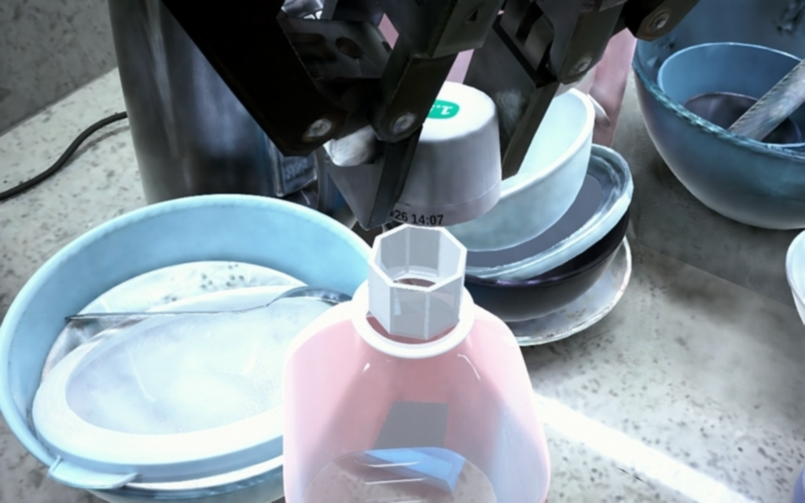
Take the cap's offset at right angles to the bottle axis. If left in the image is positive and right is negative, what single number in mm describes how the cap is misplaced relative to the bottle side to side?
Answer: -3.6 mm

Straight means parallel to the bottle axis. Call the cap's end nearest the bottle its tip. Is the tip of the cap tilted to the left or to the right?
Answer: The tip is tilted to the right.

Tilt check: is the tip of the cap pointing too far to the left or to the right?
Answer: right

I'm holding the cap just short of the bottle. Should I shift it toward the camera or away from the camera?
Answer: I should shift it toward the camera.

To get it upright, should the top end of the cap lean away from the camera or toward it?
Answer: toward

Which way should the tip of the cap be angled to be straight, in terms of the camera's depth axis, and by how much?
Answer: Away from the camera, 7°

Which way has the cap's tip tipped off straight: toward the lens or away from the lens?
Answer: Toward the lens, by 7°.
